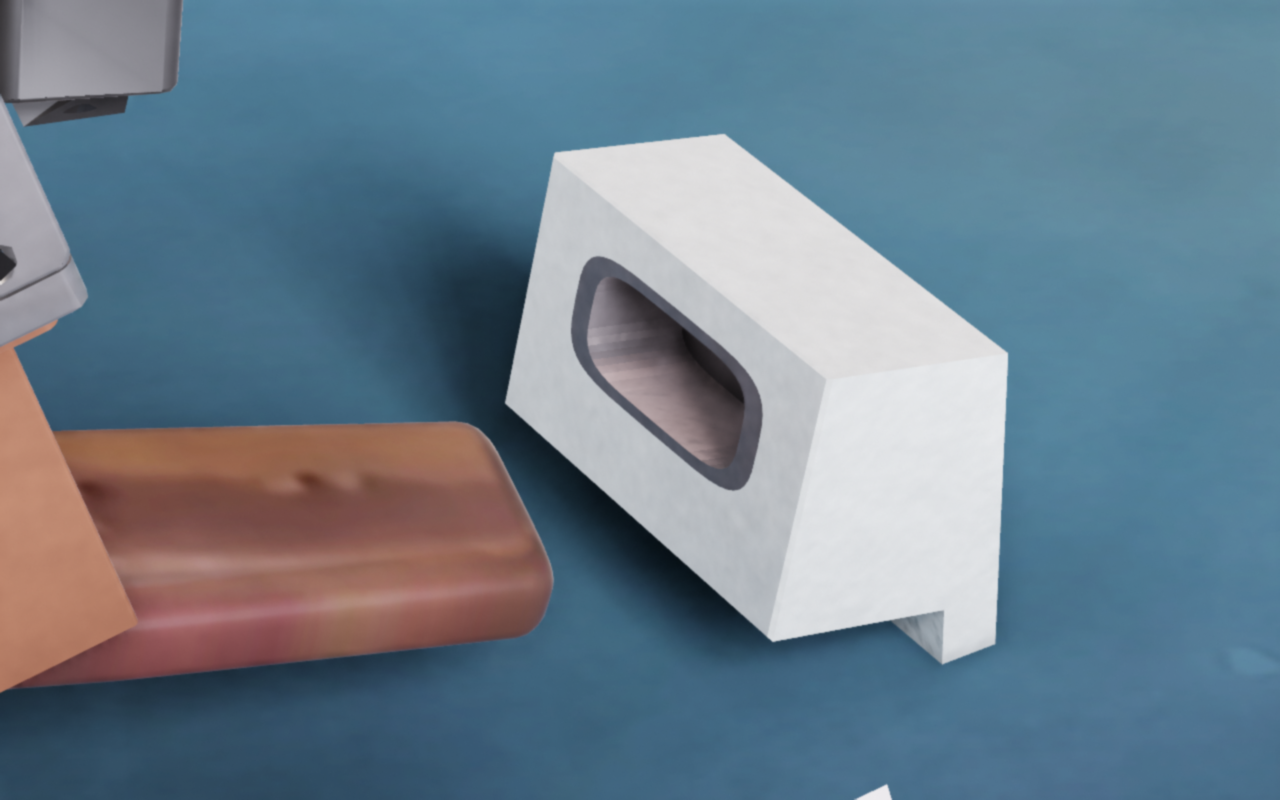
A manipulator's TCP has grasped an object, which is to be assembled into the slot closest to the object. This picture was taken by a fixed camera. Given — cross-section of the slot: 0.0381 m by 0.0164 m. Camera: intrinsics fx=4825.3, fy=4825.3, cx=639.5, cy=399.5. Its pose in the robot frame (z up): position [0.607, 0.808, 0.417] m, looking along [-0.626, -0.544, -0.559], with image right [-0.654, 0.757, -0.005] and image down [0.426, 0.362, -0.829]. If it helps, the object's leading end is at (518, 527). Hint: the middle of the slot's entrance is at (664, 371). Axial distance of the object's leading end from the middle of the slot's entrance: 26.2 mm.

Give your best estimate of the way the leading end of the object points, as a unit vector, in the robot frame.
[-0.87, 0.45, -0.19]

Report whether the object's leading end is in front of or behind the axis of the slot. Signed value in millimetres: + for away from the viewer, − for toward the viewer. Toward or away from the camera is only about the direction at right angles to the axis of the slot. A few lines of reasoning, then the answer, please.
Leading end at (518, 527), slot at (664, 371)
Gap along the axis ≈ 26.2 mm
Pushed straight in, it lands at (671, 502)
Its miss has a component of 12.4 px away from the viewer
Scale that way ≈ 4.03 px/mm
Offset = 12.4 / 4.03 = 3.1 mm
Answer: 3.1

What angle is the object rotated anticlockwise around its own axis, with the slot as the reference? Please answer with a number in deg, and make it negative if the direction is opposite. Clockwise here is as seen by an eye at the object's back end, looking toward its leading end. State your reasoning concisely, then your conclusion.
Across its leading end, its midline runs from (508, 559) to (527, 494)
Matched to the slot, that would run from (511, 564) to (524, 488)
So it's rolled about 11° clockwise
Answer: -11

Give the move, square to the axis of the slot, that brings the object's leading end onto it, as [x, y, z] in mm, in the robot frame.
[-5.7, -6.2, 16.7]

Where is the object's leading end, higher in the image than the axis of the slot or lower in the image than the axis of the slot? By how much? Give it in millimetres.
18.4 mm lower

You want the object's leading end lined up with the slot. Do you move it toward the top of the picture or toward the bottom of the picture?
Up

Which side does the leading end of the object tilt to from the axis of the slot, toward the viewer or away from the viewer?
Toward

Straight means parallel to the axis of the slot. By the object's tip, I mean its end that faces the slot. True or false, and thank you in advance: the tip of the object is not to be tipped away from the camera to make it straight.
False

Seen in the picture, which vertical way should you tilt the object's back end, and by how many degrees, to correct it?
Down, 5°

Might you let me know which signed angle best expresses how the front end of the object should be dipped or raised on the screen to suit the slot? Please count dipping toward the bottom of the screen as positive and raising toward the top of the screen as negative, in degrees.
-5°

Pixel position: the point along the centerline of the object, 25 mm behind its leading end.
(349, 537)

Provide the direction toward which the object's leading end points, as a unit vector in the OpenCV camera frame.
[0.91, -0.05, 0.41]

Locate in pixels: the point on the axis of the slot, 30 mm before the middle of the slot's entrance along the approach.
(487, 396)

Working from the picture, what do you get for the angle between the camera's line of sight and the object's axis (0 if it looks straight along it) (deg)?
68

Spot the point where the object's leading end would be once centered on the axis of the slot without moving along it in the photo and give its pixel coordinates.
(510, 393)
